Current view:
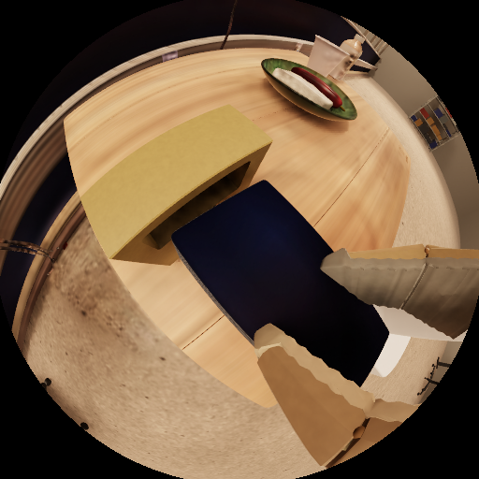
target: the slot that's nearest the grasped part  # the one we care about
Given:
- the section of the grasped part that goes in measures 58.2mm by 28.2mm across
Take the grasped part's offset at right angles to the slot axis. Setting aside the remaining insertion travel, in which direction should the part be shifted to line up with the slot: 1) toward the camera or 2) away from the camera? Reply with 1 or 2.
1
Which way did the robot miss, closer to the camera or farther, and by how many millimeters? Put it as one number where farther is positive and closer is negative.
+9.3 mm
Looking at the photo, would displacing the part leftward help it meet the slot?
Yes
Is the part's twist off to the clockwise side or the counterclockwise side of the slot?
clockwise
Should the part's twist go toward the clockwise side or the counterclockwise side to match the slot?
counterclockwise
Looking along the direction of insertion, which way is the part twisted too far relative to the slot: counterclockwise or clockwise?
clockwise
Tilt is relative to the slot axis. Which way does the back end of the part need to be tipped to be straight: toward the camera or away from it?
The back end needs to be tipped away from the camera.
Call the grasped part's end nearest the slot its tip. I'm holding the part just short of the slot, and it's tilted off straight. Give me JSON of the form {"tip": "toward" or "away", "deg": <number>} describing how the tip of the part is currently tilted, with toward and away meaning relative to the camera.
{"tip": "away", "deg": 10.1}
